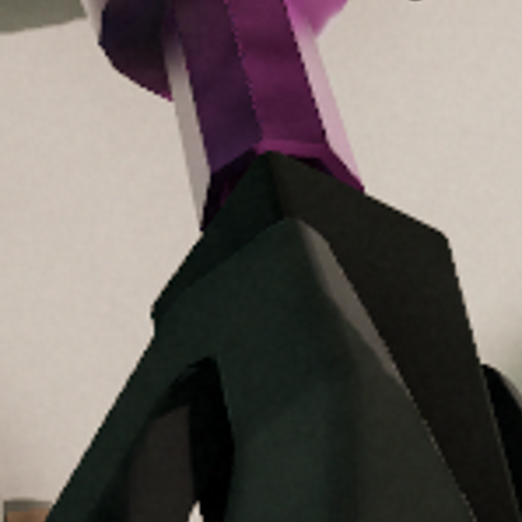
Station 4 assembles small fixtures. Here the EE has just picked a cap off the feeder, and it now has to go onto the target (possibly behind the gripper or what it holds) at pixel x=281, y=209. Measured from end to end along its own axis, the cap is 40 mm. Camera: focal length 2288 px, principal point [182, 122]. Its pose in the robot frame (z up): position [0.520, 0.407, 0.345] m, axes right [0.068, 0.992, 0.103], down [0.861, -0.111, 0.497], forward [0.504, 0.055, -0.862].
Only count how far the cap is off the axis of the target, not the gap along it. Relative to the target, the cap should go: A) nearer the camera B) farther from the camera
A
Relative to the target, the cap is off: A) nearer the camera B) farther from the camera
B
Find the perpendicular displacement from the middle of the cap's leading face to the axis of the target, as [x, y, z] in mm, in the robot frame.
[-1.5, -0.3, 0.0]
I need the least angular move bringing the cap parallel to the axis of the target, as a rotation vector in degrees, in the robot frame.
[0, 0, 0]
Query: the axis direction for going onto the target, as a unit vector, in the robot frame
[0.00, 0.00, -1.00]
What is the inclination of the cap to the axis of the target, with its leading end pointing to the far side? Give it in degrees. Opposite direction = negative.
0
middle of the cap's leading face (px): [299, 276]
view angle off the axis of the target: 33°
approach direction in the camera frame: [-0.10, -0.50, 0.86]
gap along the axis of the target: 9 mm
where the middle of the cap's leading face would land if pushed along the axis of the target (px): [284, 222]
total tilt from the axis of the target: 0°
